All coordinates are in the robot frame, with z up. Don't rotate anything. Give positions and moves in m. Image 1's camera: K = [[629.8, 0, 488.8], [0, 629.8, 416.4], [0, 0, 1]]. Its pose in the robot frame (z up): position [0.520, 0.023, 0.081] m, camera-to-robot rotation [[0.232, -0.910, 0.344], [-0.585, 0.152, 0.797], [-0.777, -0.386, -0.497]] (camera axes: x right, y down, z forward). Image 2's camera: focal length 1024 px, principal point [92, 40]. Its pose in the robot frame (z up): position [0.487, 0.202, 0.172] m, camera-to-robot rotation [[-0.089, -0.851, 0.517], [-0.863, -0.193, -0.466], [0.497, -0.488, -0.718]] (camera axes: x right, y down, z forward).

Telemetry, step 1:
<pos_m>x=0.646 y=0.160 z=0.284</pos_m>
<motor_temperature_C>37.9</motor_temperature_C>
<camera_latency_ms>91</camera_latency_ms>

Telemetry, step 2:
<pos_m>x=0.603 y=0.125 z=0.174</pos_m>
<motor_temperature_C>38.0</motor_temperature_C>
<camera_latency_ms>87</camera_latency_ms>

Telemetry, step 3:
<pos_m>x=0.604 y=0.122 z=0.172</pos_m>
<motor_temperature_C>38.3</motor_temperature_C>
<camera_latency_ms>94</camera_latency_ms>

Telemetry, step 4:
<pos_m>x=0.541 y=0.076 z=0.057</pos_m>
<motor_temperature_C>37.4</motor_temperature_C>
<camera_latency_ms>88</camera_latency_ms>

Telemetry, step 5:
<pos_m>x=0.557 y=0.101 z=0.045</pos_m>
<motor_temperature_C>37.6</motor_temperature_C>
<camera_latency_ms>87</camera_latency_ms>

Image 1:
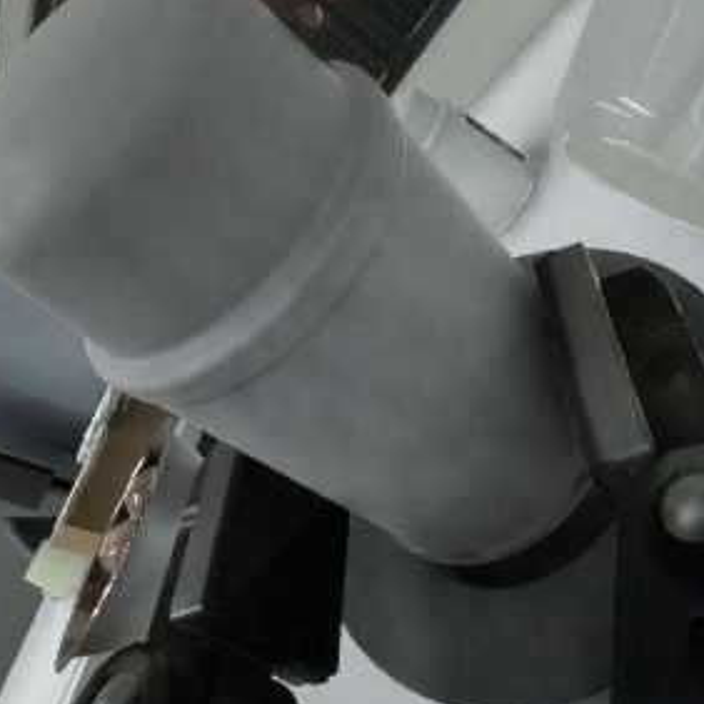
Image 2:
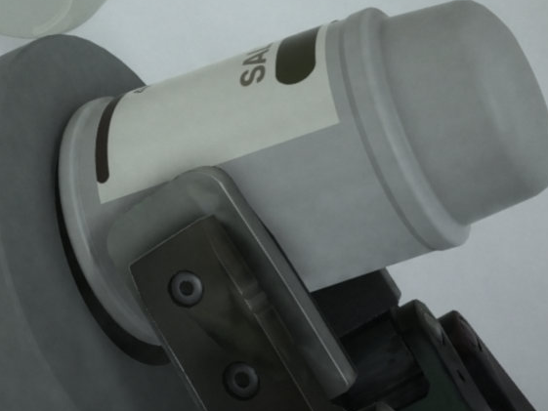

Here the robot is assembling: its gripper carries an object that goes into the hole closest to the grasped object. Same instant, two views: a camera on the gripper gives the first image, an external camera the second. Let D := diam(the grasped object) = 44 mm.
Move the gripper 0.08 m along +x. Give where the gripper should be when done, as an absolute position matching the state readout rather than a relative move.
x=0.637 y=0.101 z=0.045
